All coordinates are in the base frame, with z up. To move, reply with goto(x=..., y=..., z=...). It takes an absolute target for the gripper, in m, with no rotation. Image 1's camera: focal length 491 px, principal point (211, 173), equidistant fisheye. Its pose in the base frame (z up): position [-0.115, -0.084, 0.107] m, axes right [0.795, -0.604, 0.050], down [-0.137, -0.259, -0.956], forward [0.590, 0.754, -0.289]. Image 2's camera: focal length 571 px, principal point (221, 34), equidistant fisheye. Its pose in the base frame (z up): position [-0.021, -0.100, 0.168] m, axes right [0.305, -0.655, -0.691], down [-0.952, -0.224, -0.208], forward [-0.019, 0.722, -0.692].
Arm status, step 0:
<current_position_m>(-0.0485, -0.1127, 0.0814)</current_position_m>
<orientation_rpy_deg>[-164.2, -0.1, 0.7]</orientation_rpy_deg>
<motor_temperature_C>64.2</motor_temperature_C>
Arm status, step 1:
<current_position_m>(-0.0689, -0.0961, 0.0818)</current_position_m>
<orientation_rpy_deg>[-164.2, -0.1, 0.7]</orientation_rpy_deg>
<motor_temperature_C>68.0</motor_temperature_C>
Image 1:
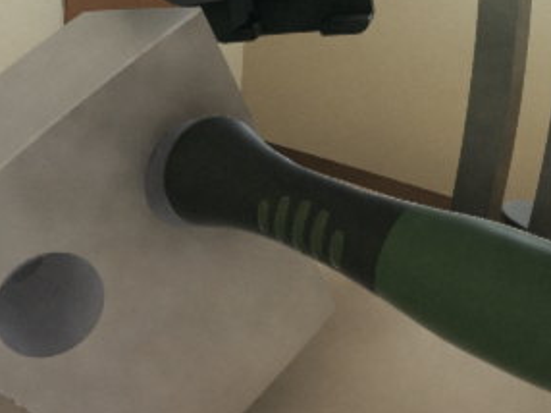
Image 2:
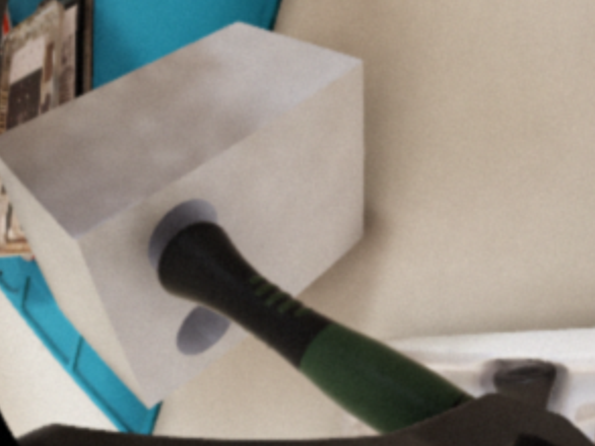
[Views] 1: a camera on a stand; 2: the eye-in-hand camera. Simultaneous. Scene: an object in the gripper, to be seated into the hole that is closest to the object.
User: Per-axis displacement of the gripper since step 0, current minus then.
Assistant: (-0.0204, 0.0166, 0.0004)
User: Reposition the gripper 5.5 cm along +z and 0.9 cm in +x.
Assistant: goto(x=-0.0599, y=-0.0961, z=0.1368)
